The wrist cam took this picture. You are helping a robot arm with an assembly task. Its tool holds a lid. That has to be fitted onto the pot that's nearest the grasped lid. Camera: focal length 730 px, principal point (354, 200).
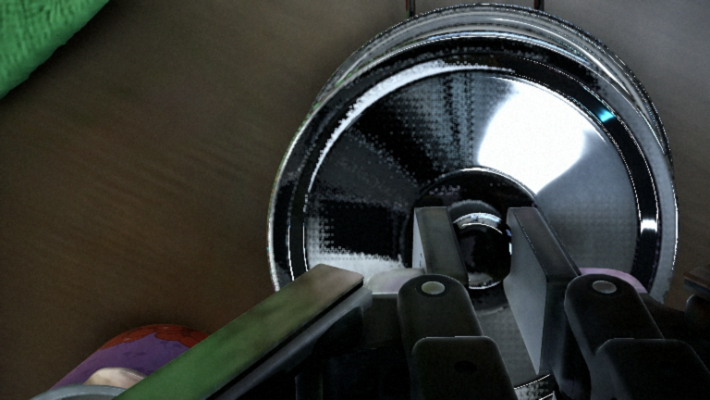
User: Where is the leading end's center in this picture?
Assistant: (470, 239)
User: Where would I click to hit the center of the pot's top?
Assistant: (479, 199)
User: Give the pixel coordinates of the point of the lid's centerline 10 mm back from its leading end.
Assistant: (477, 250)
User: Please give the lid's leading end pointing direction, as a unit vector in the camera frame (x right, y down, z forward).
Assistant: [0.00, -0.20, 0.98]
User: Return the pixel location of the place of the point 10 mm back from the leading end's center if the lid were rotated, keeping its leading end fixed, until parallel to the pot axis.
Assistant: (475, 247)
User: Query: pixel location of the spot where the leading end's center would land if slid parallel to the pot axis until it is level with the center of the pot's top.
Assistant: (465, 229)
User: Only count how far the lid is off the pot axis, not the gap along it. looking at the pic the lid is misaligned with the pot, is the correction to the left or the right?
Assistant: to the right
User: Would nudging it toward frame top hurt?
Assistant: No
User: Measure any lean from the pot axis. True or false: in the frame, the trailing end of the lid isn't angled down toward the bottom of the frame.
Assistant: False
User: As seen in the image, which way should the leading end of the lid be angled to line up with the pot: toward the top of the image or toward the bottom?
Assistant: bottom
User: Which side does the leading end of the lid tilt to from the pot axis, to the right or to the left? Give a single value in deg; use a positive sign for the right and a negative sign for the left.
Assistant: -2
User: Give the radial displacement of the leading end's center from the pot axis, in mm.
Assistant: 8.7 mm
